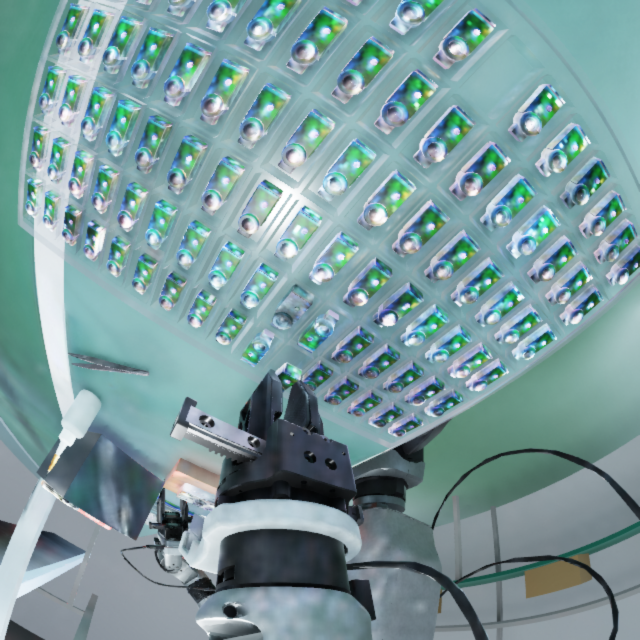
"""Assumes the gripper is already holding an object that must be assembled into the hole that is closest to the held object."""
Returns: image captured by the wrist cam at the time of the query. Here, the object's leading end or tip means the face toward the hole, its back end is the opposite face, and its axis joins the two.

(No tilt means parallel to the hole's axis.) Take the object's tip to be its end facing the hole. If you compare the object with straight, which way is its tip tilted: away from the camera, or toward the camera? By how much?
Toward the camera, 7 degrees
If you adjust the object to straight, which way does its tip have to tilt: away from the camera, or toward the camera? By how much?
Away from the camera, 7 degrees
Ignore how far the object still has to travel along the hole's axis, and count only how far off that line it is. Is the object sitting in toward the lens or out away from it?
in
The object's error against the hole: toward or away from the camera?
Toward
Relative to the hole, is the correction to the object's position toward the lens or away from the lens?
Away from the lens
